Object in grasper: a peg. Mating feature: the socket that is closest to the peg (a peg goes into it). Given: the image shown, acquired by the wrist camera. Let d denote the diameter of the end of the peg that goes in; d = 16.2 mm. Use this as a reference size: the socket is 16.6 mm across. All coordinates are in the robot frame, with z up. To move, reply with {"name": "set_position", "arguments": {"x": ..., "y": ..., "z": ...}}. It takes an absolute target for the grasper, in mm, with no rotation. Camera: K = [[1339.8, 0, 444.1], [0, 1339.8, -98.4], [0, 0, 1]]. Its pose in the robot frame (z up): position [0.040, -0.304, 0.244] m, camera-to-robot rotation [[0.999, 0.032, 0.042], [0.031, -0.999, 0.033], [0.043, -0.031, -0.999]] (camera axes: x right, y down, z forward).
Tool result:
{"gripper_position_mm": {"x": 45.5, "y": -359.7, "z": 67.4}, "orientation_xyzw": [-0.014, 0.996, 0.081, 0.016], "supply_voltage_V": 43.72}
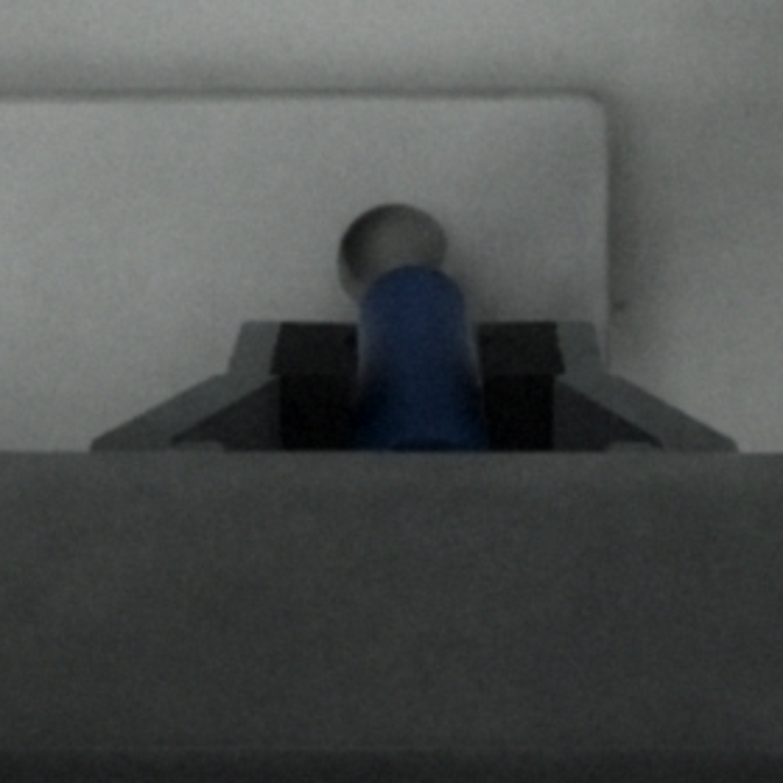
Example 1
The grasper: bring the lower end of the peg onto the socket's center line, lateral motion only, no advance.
{"name": "set_position", "arguments": {"x": 42.5, "y": -352.2, "z": 67.4}}

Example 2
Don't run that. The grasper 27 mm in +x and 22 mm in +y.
{"name": "set_position", "arguments": {"x": 72.5, "y": -337.7, "z": 67.4}}
